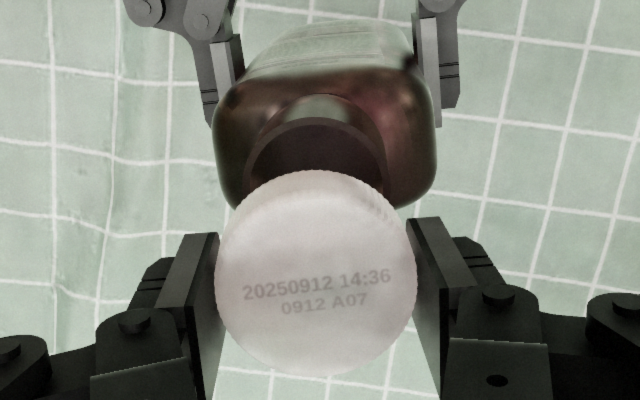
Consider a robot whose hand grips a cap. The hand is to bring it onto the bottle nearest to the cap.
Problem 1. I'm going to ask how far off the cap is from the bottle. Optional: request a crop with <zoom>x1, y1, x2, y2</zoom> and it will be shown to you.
<zoom>170, 20, 500, 350</zoom>
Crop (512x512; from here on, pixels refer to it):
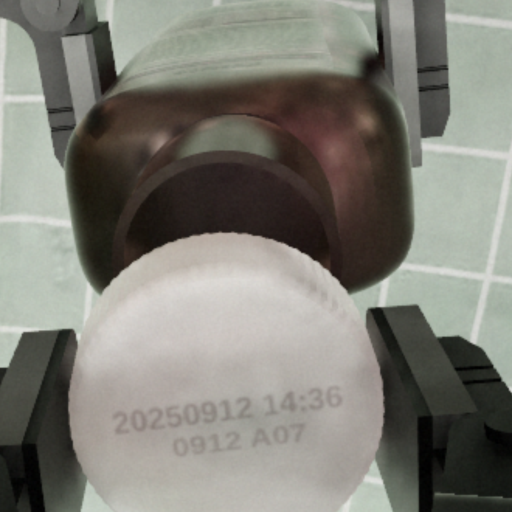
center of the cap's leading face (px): x=224, y=373
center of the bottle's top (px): x=226, y=263
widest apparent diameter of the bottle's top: 230 px
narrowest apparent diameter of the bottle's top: 214 px
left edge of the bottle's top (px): x=111, y=244
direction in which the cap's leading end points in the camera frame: [-0.03, -0.32, 0.95]
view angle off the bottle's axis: 20°
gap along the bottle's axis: 14.3 mm
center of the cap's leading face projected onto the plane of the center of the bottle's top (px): x=230, y=333
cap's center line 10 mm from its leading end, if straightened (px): x=219, y=405

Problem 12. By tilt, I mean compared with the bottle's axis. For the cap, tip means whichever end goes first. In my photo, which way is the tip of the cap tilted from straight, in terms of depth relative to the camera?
Away from the camera

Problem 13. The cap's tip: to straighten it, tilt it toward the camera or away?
Toward, by 2°.

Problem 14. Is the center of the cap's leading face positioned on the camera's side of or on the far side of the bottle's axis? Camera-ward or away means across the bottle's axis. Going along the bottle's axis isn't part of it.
far side

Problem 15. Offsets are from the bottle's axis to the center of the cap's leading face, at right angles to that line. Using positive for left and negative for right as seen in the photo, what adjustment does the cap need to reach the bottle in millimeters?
+2.3 mm

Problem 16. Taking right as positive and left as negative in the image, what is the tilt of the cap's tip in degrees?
-5°
